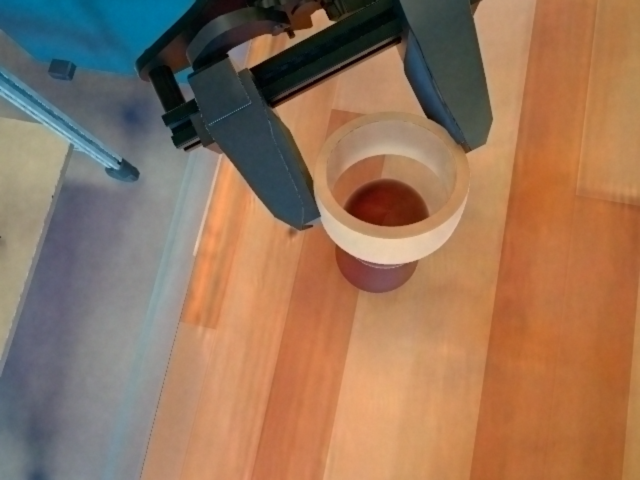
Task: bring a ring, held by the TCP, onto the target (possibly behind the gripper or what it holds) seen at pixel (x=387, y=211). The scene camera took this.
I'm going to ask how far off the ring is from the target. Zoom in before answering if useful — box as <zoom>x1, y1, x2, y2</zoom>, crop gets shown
<zoom>300, 130, 520, 350</zoom>
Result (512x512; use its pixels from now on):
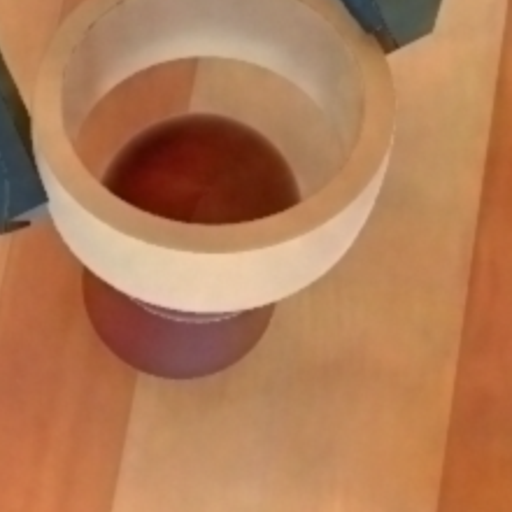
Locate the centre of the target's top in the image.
(204, 189)
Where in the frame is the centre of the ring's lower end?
(205, 165)
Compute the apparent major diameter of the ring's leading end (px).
331 px
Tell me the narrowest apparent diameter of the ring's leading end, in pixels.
279 px
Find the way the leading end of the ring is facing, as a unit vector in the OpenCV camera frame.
[0.09, 0.46, 0.88]
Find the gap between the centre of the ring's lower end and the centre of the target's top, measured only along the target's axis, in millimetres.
9.8 mm
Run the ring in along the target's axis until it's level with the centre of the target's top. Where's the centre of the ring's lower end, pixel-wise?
(200, 185)
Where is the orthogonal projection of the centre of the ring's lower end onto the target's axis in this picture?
(209, 169)
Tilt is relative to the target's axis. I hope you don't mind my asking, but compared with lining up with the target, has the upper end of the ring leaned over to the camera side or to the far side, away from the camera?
Far side
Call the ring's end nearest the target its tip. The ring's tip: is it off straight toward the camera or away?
Toward, by 15°.
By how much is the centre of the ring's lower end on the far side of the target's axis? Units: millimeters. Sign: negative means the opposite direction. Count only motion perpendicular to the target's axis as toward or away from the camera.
0.4
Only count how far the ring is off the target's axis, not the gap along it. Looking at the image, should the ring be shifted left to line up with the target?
No
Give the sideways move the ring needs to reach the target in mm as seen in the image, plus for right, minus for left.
+0.7 mm
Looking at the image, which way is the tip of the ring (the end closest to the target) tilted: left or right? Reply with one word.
right
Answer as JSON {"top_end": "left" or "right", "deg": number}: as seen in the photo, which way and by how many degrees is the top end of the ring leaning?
{"top_end": "left", "deg": 5}
